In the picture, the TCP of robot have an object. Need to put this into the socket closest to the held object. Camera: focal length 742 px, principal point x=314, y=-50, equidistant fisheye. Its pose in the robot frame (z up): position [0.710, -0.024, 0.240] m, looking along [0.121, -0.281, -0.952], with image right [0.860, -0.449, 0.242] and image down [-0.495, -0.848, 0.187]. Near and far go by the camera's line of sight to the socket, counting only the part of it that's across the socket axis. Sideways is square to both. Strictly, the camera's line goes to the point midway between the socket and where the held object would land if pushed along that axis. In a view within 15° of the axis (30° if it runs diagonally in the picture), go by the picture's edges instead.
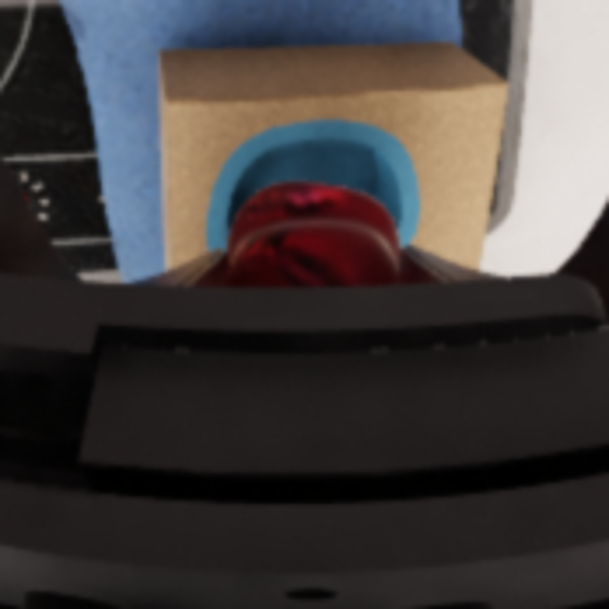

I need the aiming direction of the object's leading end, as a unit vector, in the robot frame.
[0.25, -0.02, -0.97]
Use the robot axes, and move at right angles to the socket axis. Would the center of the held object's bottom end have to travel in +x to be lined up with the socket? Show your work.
Move right ≈ 3.3 mm, along [0.99, -0.12, 0.00]
Move away from the camera ≈ -2.1 mm, along [-0.12, -0.99, 0.00]
x: 3.3 × 0.99 + -2.1 × -0.12 = 3.5 mm
Answer: Yes
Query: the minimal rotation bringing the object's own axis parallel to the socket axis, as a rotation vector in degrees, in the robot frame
[1, 15, 0]
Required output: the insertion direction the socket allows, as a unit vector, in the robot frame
[0.00, 0.00, -1.00]
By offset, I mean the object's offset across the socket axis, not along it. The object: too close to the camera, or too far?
Too far
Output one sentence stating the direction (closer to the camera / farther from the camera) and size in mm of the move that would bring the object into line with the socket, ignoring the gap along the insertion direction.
Move it 2.1 mm closer to the camera.
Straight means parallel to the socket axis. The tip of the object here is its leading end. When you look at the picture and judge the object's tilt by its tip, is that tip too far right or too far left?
The tip is too far right.
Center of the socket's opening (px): x=315, y=218
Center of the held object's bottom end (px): x=311, y=242
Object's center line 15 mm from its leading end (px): x=311, y=284
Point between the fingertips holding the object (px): x=308, y=263
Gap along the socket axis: 5.6 mm
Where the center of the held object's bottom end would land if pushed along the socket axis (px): x=305, y=230
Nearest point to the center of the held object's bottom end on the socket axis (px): x=321, y=230
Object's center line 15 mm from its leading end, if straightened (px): x=327, y=278
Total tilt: 15°
